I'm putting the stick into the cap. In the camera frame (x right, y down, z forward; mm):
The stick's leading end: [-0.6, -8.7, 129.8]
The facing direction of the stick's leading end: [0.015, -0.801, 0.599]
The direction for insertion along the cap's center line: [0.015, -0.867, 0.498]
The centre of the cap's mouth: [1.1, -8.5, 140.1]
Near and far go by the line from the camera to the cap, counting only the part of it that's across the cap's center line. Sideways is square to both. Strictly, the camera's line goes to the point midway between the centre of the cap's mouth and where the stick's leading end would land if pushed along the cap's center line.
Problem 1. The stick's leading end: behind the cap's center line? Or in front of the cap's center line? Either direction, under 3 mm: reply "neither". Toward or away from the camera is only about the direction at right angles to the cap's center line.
In front
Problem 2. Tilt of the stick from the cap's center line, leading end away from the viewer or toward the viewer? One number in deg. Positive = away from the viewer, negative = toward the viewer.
7
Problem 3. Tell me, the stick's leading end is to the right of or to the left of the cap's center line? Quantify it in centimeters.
Left, 0.17 cm
